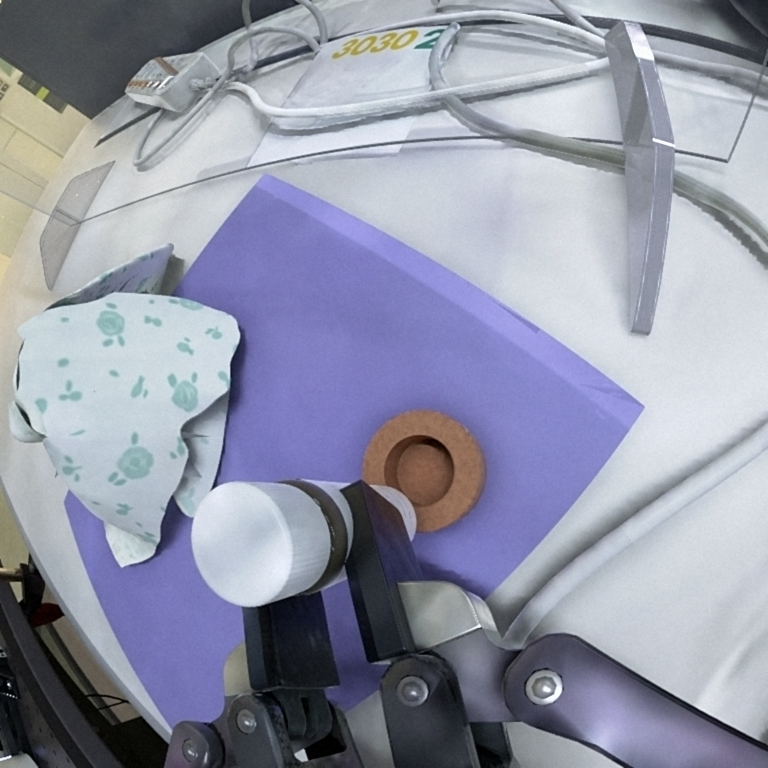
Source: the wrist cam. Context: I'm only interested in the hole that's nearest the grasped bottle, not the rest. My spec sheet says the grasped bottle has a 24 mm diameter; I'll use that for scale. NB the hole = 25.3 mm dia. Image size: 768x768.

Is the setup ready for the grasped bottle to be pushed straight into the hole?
No. Swing the grasped bottle's rear end 4° away from the camera, pivoting on its leading end. Shift the grasped bottle 16.1 mm up in the image and 11.3 mm toward the camera. Then guide it straight in.
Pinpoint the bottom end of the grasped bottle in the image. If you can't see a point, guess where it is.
(383, 521)
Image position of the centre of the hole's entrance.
(418, 470)
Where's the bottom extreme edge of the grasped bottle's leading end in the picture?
(386, 555)
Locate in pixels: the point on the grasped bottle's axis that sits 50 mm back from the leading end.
(311, 534)
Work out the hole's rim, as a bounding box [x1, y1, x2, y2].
[383, 434, 454, 507]
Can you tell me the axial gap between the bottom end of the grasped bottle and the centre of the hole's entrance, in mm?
7.1 mm
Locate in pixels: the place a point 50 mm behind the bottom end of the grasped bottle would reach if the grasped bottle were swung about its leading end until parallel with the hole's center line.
(296, 538)
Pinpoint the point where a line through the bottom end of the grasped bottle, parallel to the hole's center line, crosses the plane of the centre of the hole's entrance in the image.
(391, 519)
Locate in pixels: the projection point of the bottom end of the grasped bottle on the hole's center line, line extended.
(411, 470)
